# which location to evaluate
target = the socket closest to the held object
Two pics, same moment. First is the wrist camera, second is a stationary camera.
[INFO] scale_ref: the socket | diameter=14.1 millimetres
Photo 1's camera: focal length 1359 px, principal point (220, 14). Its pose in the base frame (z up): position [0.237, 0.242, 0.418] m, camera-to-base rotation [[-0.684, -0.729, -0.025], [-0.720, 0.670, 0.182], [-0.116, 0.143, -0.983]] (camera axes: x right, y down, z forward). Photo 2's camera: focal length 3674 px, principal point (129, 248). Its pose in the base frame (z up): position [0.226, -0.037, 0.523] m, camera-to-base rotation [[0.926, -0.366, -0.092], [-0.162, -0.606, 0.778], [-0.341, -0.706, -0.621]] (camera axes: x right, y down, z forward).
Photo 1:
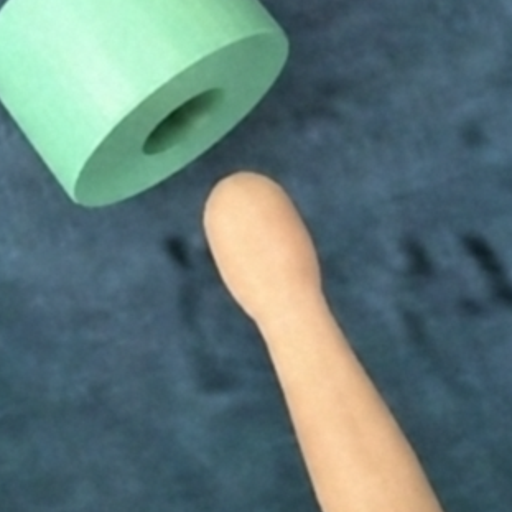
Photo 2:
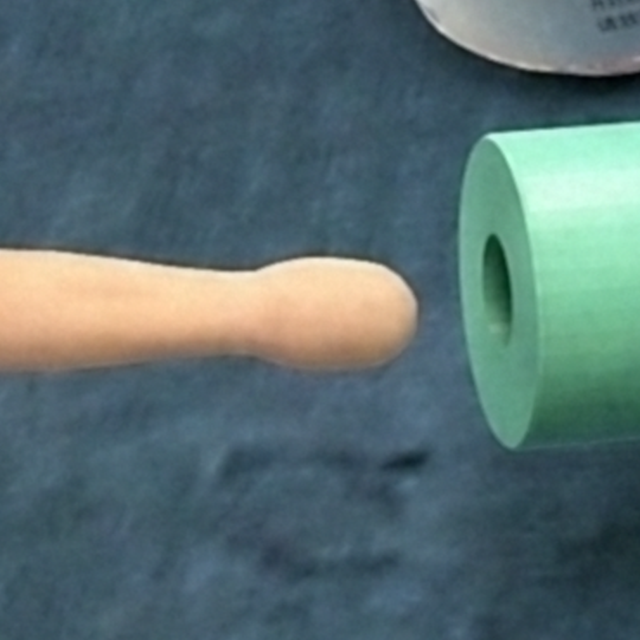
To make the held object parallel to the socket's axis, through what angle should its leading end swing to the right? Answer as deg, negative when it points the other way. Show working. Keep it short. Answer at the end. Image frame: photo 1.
Leading end at (230, 177)
30 mm back along its center line: (323, 382)
If it were straight, that would be at (367, 354)
The difference has a component of 52.4 px to the left
At about 7.6 px/mm, that's 52.4 / 7.6 = 6.9 mm
Its rear end leans asin(6.9 / 30) = 13° that way, so its leading end points to the right
Final answer: -13
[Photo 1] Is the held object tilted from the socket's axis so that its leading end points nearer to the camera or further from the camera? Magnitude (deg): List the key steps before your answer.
If it were straight, the held object would be seen about 76° from end-on
It's seen about 85° from end-on
Its rear end leans 85 - 76 = 9° further from the camera, so its leading end points nearer to the camera
Final answer: nearer, 9 degrees
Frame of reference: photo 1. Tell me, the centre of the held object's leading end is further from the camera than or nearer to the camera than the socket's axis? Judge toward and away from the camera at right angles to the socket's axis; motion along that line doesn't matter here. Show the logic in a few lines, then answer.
Photo 1: leading end at (230, 177), socket at (184, 121)
Photo 2: leading end at (415, 315), socket at (497, 292)
Let g be the gap along the axis, d the offset away from photo 1's camera, and s the offset to the right in photo 1
s ≈ 0.3 mm
In photo 1 it looks 9.9 mm out along the axis: 0.96 g + 0.3 d = 9.9
In photo 2 it looks 1.8 mm across the axis (down is positive): 0.58 d + 0.82 s = 1.8
Solving: g = 9.5 mm, d = 2.7 mm
Final answer: further
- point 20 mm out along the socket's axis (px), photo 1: (271, 235)
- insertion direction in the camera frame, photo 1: [-0.59, -0.73, 0.34]
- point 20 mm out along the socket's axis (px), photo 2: (330, 307)
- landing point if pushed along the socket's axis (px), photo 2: (494, 308)
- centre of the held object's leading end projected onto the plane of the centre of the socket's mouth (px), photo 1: (189, 124)
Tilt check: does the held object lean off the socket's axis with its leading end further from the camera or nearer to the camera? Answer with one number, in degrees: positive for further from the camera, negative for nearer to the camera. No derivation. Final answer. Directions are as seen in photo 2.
-15
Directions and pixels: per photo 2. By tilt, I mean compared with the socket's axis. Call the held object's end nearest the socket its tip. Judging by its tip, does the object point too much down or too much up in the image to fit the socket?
down
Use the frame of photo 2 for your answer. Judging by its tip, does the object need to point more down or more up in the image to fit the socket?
up
